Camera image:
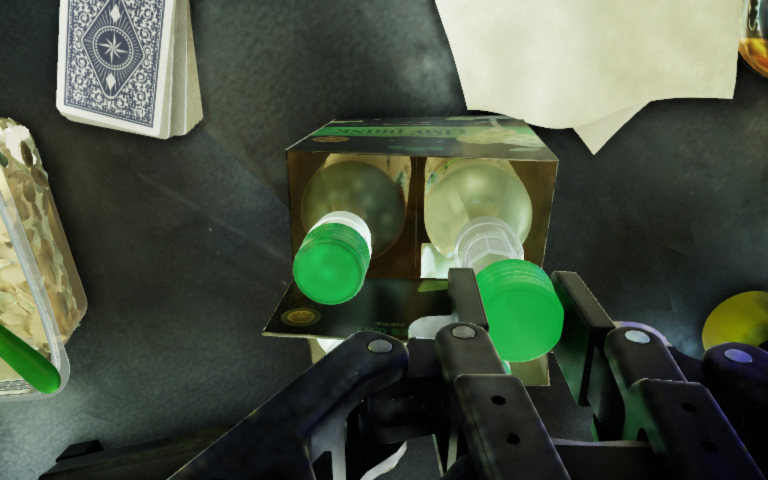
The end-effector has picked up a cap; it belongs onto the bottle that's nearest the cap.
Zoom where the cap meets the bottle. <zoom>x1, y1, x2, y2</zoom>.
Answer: <zoom>390, 160, 580, 350</zoom>
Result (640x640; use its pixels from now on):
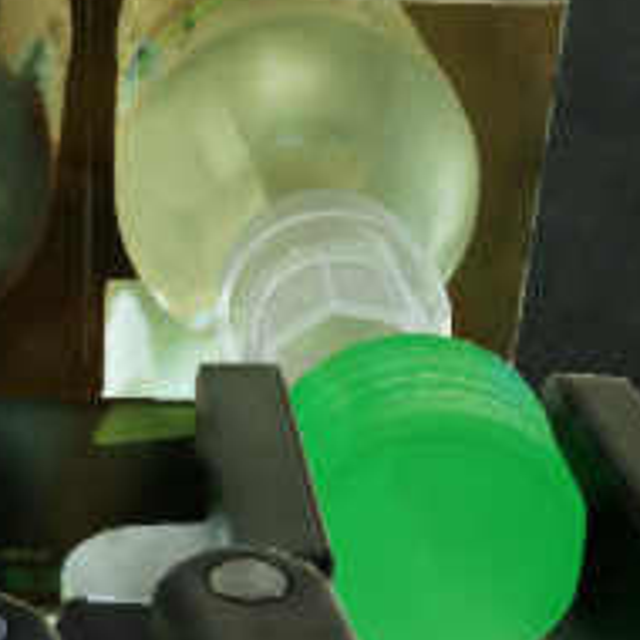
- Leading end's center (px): [401, 455]
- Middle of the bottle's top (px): [349, 392]
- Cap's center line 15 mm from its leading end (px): [429, 539]
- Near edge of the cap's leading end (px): [366, 332]
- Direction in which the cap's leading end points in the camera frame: [0.05, -0.37, 0.93]
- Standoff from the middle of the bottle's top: 21.6 mm
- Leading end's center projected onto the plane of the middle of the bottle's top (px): [372, 360]
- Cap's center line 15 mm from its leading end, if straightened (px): [426, 535]
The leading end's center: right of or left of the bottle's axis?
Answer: Right
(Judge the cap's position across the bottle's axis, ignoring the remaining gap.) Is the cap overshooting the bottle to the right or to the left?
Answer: right
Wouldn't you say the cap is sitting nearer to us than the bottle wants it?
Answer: Yes
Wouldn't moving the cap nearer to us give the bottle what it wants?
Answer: No
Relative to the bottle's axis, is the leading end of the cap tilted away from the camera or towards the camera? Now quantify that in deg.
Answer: Towards, 1.8 degrees
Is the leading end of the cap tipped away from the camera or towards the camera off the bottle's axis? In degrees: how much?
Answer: Towards, 1.8 degrees
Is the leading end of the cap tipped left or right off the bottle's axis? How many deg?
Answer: Left, 0.7 degrees
